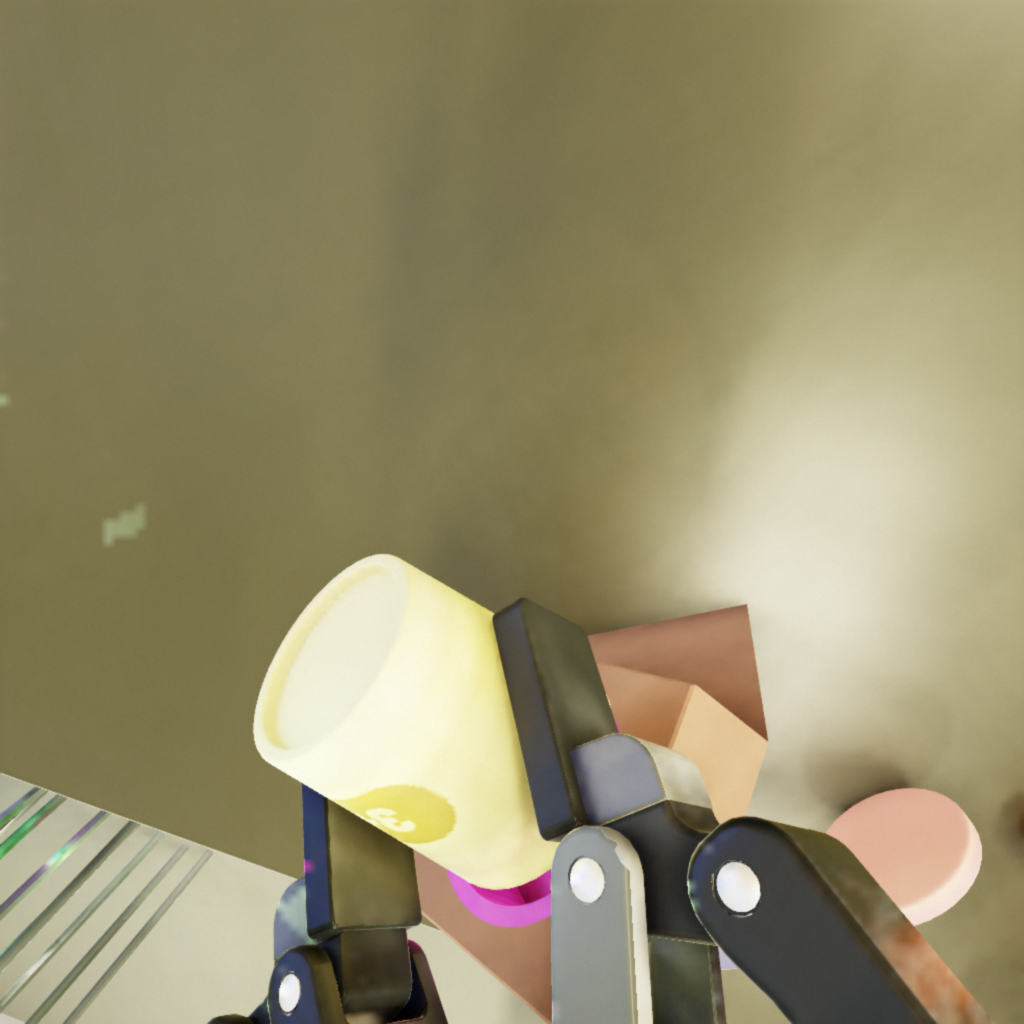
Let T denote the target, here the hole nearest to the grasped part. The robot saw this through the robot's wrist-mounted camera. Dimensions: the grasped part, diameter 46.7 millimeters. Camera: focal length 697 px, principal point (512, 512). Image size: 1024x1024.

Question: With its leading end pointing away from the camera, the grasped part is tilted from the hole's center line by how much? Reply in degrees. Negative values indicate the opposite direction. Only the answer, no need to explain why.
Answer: 0.1
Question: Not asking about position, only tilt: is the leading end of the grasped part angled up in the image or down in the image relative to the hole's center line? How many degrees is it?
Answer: 1.4 degrees down
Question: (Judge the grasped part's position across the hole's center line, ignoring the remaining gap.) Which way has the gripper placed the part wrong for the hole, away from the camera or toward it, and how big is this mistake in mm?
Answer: Toward the camera, 23 mm.
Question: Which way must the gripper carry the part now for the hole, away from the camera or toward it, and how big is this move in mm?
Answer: Away from the camera, 23 mm.
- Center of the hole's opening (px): (526, 791)
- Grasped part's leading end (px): (517, 761)
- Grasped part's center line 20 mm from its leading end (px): (448, 721)
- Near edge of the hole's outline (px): (598, 831)
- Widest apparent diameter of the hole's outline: 219 px
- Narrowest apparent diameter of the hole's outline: 146 px
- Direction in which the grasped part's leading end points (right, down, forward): [0.65, 0.56, 0.51]
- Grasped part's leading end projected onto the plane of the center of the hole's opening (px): (601, 807)
